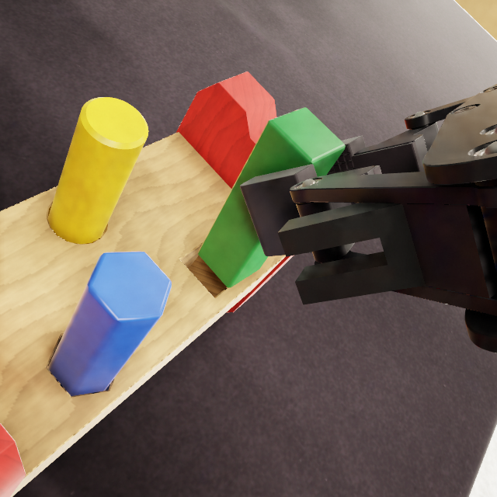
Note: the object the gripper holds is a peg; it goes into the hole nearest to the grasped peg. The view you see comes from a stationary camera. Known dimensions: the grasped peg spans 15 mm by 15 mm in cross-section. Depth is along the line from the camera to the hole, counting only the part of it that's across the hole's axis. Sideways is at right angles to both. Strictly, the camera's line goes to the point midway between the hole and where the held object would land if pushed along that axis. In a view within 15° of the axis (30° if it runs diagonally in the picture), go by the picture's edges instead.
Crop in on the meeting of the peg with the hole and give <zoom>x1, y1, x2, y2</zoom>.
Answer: <zoom>130, 90, 370, 330</zoom>
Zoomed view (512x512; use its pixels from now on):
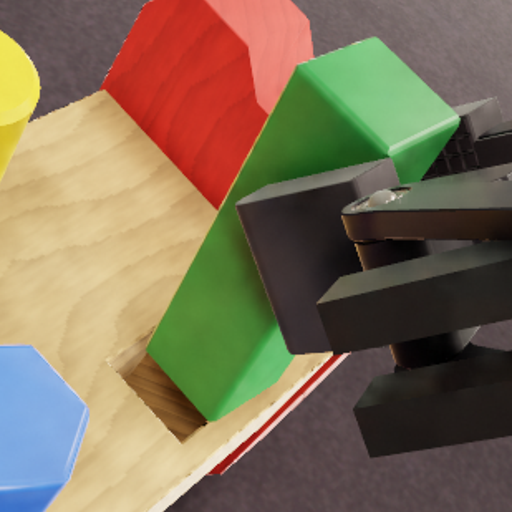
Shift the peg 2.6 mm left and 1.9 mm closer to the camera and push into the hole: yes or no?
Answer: No. Swing the peg's top 5.9 degrees right, pivoting on its lower end. Turn it 5.4 degrees counterclockwise, as seen from its top. Then make that move, and guide it straight in.
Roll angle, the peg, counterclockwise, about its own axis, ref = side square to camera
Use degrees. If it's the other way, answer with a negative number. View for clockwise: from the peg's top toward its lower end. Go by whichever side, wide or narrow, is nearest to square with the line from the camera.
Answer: -21.3
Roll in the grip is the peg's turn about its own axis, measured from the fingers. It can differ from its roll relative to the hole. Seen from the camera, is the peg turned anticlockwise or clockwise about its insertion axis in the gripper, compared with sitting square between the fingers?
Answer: Clockwise
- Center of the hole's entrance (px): [179, 374]
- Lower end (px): [210, 367]
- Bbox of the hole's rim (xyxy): [107, 312, 247, 442]
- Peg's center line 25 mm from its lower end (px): [278, 257]
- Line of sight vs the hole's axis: 39.1 degrees
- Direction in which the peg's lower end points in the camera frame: [-0.38, 0.58, 0.72]
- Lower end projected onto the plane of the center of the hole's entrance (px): [200, 378]
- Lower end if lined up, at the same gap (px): [189, 362]
